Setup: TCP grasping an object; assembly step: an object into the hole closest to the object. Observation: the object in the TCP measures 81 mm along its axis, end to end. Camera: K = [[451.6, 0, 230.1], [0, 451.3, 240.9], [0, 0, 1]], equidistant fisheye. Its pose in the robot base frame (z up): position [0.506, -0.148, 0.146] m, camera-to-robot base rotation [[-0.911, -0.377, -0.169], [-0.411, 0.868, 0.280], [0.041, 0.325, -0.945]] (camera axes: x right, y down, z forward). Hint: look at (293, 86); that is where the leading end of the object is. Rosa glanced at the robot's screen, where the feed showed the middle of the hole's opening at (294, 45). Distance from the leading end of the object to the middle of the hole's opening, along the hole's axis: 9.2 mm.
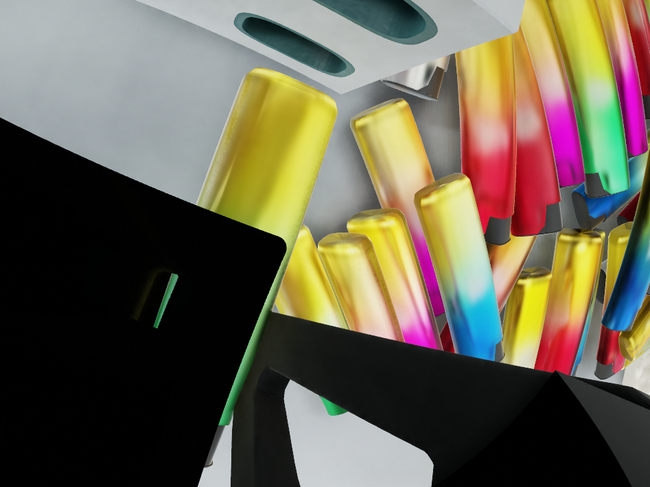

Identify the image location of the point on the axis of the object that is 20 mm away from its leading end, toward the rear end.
(263, 173)

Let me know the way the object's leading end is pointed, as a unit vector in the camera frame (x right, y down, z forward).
[0.33, -0.94, 0.04]

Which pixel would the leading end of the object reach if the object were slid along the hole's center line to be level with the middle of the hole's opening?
(309, 49)

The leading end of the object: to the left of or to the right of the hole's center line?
right

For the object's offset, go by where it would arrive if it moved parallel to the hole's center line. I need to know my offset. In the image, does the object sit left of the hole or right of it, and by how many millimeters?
Right of it, 3.4 mm

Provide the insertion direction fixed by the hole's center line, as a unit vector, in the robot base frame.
[0.00, -0.98, -0.20]

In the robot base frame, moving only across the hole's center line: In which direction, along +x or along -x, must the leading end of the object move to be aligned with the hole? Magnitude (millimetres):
3.1 mm +x

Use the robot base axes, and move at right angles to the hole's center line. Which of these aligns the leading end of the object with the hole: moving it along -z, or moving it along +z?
-z

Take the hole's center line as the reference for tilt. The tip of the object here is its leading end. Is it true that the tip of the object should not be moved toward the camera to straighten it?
No

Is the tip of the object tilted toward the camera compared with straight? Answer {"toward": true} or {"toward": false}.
{"toward": false}

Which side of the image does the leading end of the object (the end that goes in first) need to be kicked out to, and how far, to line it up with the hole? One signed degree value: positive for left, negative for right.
-4°

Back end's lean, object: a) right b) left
a

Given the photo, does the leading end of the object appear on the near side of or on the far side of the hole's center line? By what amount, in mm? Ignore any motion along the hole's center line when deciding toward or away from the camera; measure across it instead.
1.7 mm to the near side

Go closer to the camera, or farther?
Farther.

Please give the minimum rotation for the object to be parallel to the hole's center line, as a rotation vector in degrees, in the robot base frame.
[-8, 1, -3]
